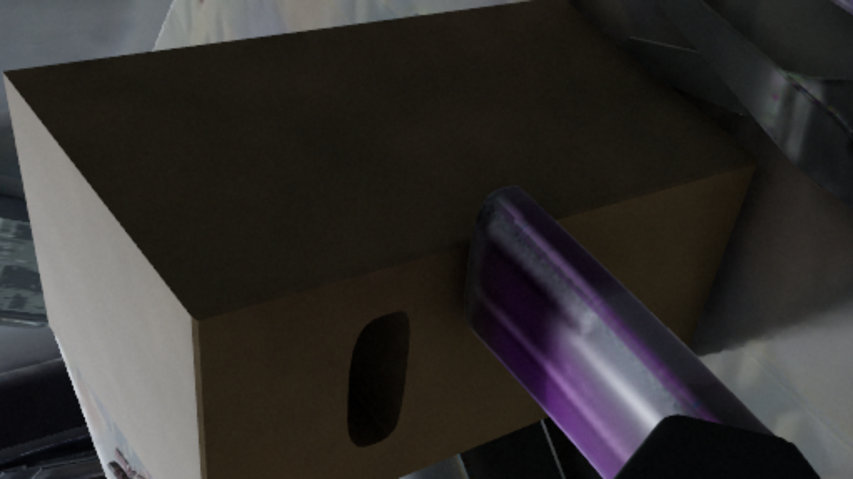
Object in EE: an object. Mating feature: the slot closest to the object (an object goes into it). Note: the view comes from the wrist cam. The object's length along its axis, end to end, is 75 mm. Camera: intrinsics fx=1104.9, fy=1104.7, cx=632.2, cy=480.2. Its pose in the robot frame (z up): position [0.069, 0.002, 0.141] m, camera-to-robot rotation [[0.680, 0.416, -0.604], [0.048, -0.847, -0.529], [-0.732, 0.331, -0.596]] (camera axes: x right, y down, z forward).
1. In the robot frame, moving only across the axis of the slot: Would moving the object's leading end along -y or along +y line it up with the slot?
-y

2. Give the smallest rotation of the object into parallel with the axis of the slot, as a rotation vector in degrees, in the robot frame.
[1, 3, -1]

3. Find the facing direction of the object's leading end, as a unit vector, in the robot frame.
[-0.95, 0.30, -0.06]

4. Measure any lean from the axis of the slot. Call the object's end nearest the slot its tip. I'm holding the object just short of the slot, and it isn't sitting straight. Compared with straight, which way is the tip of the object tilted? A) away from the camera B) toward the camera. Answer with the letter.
A

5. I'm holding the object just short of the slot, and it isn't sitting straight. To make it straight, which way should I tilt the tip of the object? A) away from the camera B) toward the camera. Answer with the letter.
B

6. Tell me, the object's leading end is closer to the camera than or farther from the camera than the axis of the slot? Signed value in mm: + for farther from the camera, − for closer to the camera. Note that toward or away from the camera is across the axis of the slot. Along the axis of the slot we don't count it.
-6

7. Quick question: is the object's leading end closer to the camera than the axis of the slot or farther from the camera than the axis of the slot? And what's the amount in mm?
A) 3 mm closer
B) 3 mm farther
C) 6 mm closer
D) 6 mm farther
C

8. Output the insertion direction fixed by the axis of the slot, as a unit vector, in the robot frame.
[-0.95, 0.32, 0.00]

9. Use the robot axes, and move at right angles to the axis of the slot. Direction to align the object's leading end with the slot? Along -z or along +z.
+z
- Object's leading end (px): (489, 259)
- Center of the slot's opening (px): (377, 384)
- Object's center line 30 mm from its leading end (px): (622, 406)
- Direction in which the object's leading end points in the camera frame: [-0.59, -0.67, 0.45]
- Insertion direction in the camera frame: [-0.63, -0.67, 0.40]
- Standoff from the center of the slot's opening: 2 mm
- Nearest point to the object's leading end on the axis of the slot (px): (383, 391)
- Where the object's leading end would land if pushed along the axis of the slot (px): (482, 252)
